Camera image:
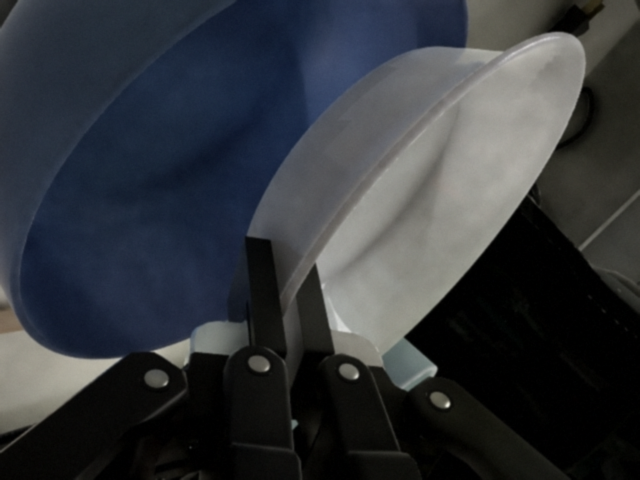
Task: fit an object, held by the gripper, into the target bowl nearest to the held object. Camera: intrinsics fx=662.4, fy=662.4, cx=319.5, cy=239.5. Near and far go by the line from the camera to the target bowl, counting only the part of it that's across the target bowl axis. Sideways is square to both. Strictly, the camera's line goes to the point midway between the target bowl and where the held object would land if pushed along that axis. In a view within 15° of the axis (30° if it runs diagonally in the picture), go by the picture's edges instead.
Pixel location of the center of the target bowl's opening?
(270, 187)

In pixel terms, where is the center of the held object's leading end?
(354, 179)

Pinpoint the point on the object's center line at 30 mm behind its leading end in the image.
(425, 238)

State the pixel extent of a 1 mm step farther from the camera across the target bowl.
1.4

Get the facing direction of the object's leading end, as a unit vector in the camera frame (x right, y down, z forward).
[-0.69, -0.62, 0.38]

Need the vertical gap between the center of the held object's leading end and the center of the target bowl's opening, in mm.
17.9 mm

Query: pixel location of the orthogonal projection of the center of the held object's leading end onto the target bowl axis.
(304, 225)

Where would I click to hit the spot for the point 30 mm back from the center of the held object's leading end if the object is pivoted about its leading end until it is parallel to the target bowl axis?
(418, 246)

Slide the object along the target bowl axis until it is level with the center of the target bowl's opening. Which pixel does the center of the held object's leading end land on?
(319, 142)

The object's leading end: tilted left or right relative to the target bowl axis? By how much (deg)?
Left, 6°

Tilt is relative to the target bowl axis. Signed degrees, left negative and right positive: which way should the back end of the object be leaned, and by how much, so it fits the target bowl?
-6°

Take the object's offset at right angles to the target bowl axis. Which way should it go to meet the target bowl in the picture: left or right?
Left

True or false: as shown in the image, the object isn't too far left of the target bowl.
True

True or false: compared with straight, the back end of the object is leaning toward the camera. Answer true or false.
true

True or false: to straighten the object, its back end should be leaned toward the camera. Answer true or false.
false

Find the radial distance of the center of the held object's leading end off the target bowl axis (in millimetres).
21.5 mm
